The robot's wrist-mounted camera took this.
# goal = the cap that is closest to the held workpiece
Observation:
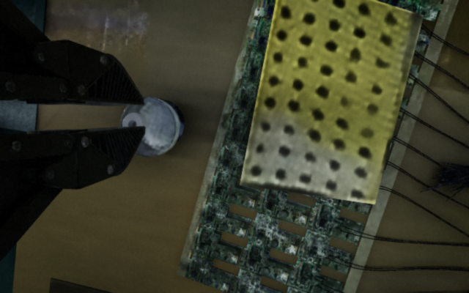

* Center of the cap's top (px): (147, 127)
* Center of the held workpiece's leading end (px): (136, 125)
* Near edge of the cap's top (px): (175, 127)
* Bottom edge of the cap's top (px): (147, 157)
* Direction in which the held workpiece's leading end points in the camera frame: [0.20, 0.03, 0.98]
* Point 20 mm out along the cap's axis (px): (134, 127)
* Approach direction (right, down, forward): [0.16, -0.06, 0.99]
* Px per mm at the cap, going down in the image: 1.3
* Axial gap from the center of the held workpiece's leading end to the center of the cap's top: 31 mm
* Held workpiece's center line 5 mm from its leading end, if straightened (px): (132, 125)
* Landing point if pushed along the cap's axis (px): (156, 125)
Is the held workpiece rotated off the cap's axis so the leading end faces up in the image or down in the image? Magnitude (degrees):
Down, 5°
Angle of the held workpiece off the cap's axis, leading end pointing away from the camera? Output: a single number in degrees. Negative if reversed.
-3
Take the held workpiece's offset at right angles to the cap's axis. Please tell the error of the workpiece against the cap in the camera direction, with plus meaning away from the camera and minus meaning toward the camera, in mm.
-8 mm
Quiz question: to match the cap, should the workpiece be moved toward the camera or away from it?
Away from it
